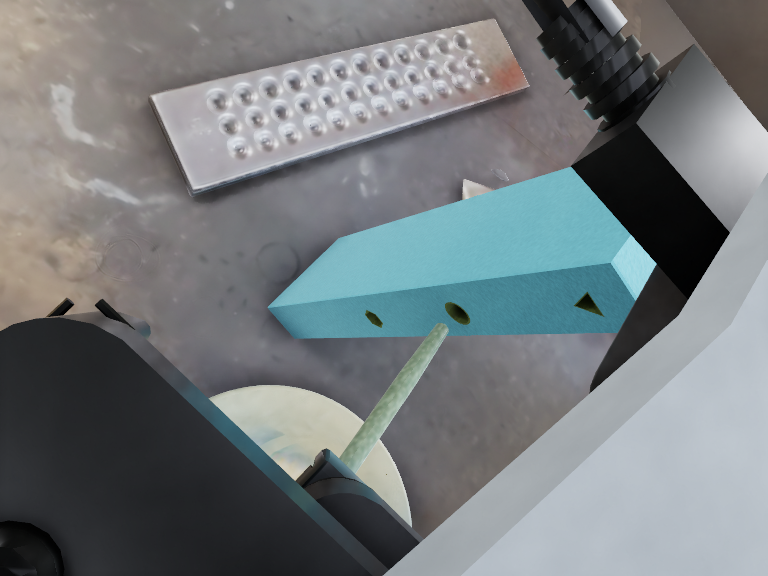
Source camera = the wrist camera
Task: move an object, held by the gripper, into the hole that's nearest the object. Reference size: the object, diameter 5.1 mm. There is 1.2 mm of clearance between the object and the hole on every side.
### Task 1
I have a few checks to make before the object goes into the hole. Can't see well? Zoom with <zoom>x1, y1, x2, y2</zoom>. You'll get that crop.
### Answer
<zoom>370, 290, 490, 410</zoom>
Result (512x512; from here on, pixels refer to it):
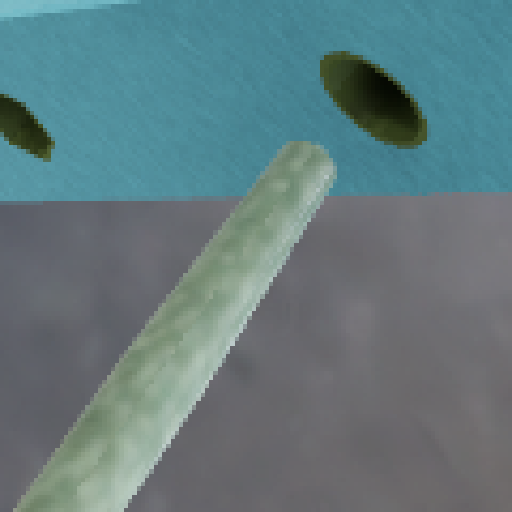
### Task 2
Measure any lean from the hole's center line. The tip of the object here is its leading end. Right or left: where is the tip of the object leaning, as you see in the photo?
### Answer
left
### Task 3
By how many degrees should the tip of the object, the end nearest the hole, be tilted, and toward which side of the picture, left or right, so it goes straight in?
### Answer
4° to the right
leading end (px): (314, 154)
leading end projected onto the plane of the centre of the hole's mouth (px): (363, 97)
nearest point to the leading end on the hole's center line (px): (324, 157)
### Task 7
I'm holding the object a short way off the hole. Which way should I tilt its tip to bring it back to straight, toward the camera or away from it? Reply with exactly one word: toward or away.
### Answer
toward
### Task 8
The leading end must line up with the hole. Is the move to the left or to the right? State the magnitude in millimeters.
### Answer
right, 0.6 mm
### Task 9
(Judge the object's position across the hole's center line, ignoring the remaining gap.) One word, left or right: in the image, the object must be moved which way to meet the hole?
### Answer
right
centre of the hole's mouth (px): (373, 100)
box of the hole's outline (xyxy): [326, 57, 420, 142]
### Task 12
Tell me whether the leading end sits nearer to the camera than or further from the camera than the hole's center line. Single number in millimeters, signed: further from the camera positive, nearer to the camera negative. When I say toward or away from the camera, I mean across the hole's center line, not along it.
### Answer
+0.6
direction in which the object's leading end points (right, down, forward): [0.49, -0.59, 0.64]
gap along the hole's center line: 5.5 mm
